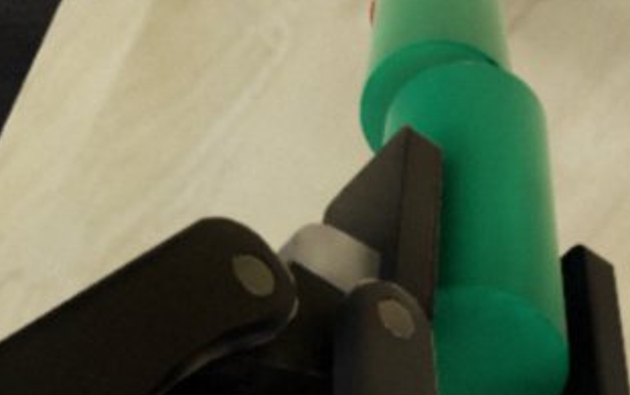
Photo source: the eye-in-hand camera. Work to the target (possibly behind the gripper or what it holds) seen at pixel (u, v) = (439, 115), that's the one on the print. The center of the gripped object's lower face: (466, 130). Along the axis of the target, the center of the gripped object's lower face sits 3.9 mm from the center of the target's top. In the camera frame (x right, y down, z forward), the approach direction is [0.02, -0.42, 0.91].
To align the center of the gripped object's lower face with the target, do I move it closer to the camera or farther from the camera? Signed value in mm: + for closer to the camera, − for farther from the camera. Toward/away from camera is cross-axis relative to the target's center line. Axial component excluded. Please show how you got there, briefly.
Leading end at (466, 130), target at (439, 115)
Gap along the axis ≈ 3.9 mm
Pushed straight on, it lands at (466, 120)
Its miss has a component of 6.0 px farther from the camera
Scale that way ≈ 4.89 px/mm
Offset = 6.0 / 4.89 = 1.2 mm
=> 1.2

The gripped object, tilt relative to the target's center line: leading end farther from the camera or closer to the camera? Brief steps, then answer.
If it were straight, the gripped object would be seen about 26° from end-on
It's seen about 33° from end-on
Its back end leans 33 - 26 = 7° farther from the camera, so its leading end points closer to the camera
=> Closer

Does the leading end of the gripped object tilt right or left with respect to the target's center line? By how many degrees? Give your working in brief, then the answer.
Leading end at (466, 130)
50 mm back along its center line: (462, 320)
If it were straight, that would be at (475, 286)
The difference has a component of 13.7 px left
At about 7.02 px/mm, that's 13.7 / 7.02 = 2.0 mm
Its back end leans asin(2.0 / 50) = 2° that way, so its leading end points right
=> 2° right

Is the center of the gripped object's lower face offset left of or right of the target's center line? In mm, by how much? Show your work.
Leading end at (466, 130), target at (439, 115)
Gap along the axis ≈ 3.9 mm
Pushed straight on, it lands at (466, 120)
Its miss has a component of 27.0 px right
Scale that way ≈ 5.42 px/mm
Offset = 27.0 / 5.42 = 5.0 mm
=> 5.0 mm right
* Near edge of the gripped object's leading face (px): (464, 59)
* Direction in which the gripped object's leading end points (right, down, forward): [0.05, -0.53, 0.85]
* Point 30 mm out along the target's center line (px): (439, 196)
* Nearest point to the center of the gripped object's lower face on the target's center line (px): (439, 124)
